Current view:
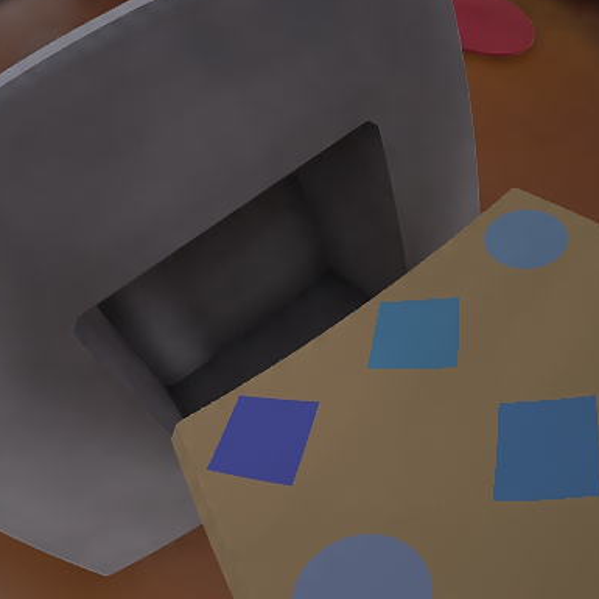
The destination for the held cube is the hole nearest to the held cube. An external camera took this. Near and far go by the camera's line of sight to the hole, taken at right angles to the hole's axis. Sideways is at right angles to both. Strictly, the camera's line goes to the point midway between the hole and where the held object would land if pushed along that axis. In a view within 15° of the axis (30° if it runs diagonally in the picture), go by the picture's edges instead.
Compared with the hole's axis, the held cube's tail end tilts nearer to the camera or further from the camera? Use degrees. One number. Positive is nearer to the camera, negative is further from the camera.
6

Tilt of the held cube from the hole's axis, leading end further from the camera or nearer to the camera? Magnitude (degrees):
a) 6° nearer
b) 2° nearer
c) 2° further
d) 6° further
d

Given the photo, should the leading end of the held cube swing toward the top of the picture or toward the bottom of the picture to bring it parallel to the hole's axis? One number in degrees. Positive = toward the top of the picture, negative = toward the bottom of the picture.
-5

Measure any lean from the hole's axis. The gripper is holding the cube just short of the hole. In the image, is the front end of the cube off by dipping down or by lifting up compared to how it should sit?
up

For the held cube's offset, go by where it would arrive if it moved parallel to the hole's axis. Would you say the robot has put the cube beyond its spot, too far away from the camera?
Yes

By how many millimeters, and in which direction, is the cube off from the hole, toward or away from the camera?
6.4 mm away from the camera

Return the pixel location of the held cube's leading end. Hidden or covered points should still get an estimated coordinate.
(397, 410)

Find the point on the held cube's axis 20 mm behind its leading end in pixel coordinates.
(481, 501)

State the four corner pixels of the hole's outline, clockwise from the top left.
(65, 325), (375, 115), (414, 329), (222, 482)

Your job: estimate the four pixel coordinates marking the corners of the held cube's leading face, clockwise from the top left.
(161, 420), (510, 178), (507, 393), (297, 549)

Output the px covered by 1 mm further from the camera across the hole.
3.7

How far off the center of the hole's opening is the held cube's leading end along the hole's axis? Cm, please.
2.11 cm
